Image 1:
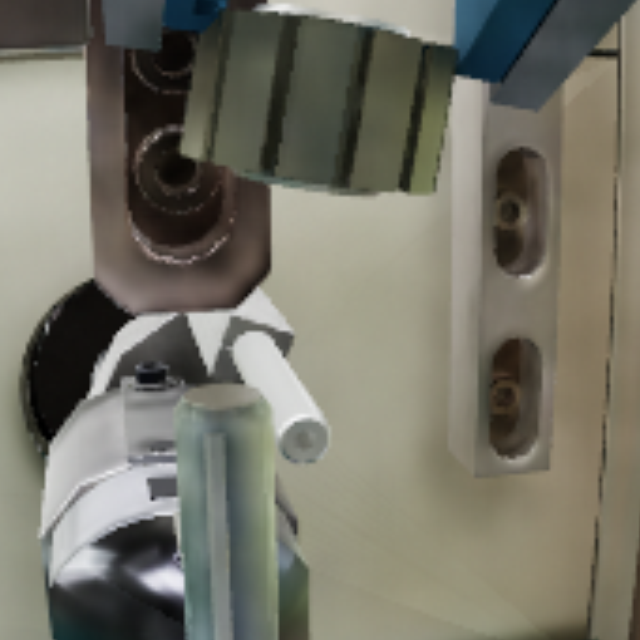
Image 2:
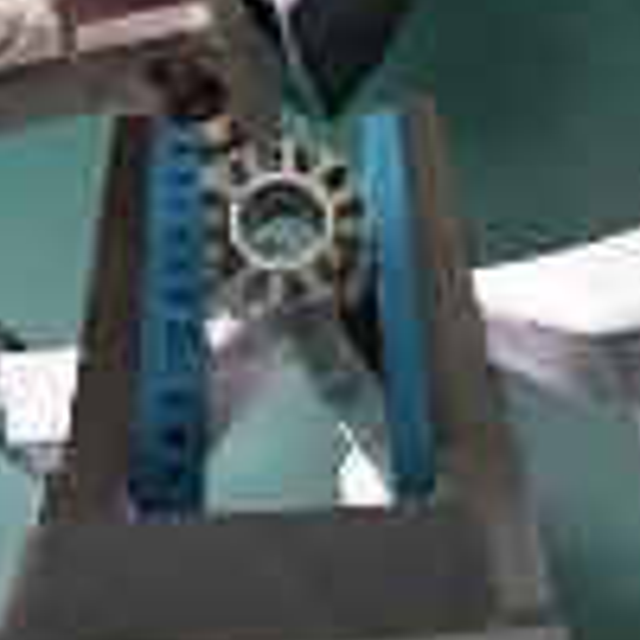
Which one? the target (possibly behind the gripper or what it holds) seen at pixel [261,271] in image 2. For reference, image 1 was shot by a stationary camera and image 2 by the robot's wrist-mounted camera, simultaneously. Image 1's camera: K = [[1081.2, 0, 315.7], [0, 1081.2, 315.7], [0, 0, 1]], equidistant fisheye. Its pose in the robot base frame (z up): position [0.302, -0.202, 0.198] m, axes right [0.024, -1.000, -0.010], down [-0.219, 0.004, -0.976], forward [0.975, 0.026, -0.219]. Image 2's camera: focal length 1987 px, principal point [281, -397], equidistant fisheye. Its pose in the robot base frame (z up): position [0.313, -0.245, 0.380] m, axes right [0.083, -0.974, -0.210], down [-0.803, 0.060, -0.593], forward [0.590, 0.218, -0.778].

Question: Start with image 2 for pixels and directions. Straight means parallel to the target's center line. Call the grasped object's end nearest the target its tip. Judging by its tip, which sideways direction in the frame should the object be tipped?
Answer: Right
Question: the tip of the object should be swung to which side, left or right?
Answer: right
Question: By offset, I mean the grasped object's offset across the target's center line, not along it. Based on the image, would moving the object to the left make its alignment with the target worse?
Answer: No
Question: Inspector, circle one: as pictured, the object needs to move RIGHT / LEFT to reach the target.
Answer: Left
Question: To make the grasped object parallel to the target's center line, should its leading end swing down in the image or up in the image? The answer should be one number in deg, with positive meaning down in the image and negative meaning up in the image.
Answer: 0
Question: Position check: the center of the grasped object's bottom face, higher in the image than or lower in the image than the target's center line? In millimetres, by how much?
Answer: lower, 4 mm
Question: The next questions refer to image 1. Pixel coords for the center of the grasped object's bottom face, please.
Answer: [304, 183]
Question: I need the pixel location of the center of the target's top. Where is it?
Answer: [223, 394]
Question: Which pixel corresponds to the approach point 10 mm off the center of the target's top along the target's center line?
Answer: [218, 260]
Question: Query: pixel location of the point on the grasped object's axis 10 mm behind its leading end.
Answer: [328, 37]
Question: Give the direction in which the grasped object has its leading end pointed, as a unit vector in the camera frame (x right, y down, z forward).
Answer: [-0.16, 0.97, 0.20]
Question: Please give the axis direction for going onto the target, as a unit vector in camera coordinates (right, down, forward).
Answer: [0.01, 0.98, 0.22]
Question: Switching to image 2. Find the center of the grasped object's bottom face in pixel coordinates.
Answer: [285, 257]
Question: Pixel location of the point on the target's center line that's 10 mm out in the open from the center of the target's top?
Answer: [241, 242]
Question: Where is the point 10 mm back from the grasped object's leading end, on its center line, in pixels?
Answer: [282, 224]
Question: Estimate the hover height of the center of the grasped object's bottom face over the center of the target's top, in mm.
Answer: 16 mm
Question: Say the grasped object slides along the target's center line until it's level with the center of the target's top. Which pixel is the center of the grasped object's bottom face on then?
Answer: [316, 301]
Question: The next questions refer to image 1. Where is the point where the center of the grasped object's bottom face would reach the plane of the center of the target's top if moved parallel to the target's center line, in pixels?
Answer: [307, 408]
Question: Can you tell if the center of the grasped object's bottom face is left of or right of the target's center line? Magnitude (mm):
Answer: right, 6 mm
